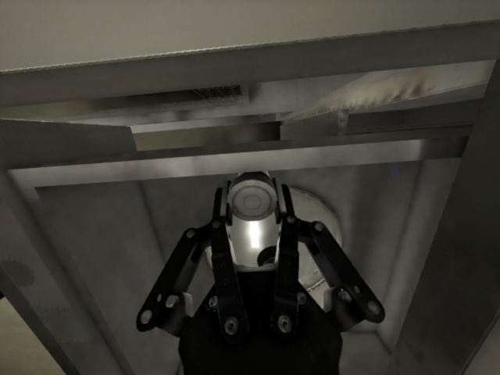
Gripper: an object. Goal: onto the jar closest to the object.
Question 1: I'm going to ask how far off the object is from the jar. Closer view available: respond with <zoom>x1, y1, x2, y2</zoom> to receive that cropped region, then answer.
<zoom>220, 130, 320, 230</zoom>
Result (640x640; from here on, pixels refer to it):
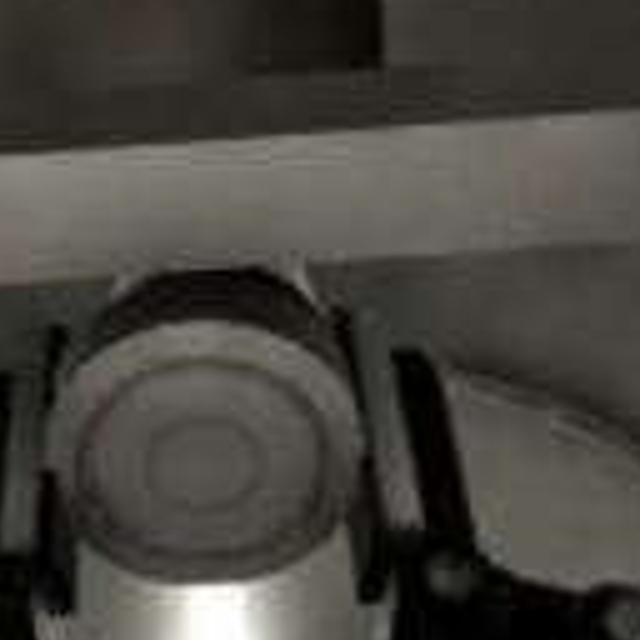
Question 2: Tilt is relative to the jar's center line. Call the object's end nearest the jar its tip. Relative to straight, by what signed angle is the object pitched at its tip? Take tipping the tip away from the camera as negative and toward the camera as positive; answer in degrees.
+12°
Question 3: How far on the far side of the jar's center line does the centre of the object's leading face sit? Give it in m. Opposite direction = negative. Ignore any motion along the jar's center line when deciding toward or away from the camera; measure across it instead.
-0.006
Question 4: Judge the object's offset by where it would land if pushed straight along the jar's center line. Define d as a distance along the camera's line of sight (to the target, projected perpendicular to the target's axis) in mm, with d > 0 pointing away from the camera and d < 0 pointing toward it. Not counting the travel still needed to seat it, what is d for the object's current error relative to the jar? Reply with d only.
-6
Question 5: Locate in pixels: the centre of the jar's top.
[215, 381]
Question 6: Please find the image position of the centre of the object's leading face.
[202, 410]
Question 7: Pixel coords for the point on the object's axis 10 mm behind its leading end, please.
[203, 453]
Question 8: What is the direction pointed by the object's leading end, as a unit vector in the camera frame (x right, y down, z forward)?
[0.00, -0.51, 0.86]
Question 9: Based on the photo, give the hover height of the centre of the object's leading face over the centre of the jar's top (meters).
0.028 m
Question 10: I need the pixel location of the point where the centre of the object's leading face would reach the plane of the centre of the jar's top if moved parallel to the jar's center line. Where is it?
[202, 348]
